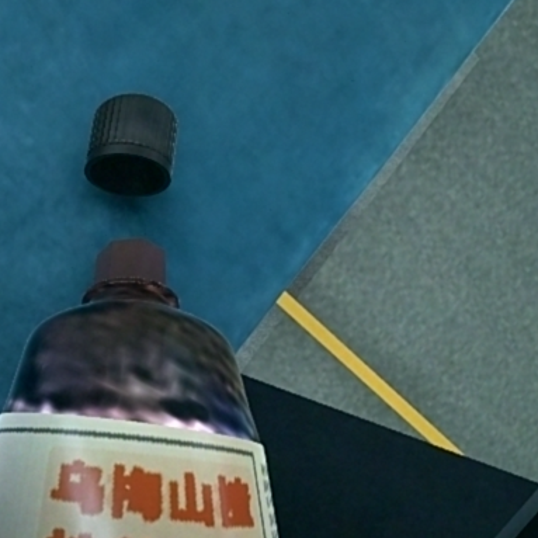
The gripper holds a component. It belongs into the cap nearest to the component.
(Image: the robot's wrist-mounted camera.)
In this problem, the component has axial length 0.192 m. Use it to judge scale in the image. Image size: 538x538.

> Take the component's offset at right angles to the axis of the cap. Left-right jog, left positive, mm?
6.1 mm
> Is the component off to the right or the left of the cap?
It's off to the right.
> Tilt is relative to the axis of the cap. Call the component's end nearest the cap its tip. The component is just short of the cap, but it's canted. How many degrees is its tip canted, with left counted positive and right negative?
+4°
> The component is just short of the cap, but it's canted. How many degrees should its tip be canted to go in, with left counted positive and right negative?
-4°
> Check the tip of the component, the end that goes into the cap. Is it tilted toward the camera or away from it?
Away from it
